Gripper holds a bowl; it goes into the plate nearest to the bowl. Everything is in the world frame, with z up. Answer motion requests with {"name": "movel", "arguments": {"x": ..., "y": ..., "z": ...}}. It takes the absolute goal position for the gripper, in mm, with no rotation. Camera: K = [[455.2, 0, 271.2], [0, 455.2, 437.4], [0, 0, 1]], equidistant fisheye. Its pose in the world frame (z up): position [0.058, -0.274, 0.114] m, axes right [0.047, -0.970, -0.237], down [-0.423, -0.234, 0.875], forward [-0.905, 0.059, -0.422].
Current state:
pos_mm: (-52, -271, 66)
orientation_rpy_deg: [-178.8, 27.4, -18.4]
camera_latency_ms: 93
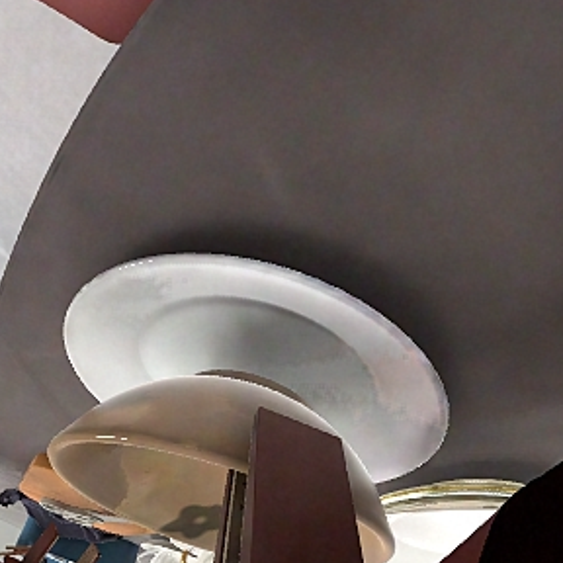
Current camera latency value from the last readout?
93 ms
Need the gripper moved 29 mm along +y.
{"name": "movel", "arguments": {"x": -52, "y": -242, "z": 66}}
